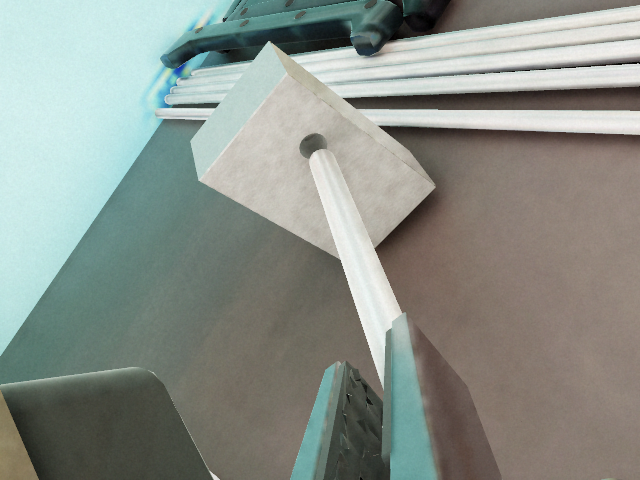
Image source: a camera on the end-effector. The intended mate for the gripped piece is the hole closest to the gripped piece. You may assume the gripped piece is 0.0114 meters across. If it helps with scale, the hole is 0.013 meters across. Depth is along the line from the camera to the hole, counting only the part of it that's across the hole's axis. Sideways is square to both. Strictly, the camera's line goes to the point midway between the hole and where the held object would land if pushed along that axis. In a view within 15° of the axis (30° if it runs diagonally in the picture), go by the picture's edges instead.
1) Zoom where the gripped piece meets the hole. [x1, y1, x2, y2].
[270, 100, 400, 230]
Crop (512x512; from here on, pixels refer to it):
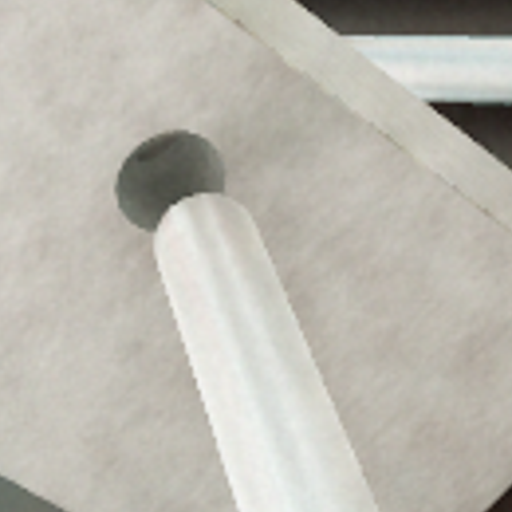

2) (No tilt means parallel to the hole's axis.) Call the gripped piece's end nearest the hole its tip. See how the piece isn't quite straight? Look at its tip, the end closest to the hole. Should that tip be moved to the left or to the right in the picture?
Left

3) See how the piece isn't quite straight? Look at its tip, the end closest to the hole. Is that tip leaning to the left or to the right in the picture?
Right

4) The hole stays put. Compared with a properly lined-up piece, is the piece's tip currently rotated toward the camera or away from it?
The tip is rotated 10.0° away from the camera.

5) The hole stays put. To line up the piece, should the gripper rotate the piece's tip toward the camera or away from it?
Rotate the tip 10.0° toward the camera.

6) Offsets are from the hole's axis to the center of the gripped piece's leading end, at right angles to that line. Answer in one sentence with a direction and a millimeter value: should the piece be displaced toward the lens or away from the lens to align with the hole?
It should be displaced 1.5 mm toward the lens.

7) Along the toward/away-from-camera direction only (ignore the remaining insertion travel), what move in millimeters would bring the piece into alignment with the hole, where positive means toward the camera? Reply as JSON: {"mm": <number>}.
{"mm": 1.5}

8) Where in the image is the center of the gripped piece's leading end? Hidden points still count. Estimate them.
[205, 241]

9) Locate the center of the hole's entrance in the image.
[171, 182]

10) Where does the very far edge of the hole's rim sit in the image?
[193, 225]

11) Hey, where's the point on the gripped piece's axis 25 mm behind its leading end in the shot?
[241, 337]

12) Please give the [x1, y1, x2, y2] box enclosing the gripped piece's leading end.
[154, 193, 255, 288]

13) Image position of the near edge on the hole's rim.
[147, 138]

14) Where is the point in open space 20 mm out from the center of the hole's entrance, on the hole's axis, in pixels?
[218, 272]

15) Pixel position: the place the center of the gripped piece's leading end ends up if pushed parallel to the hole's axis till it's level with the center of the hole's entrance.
[178, 191]
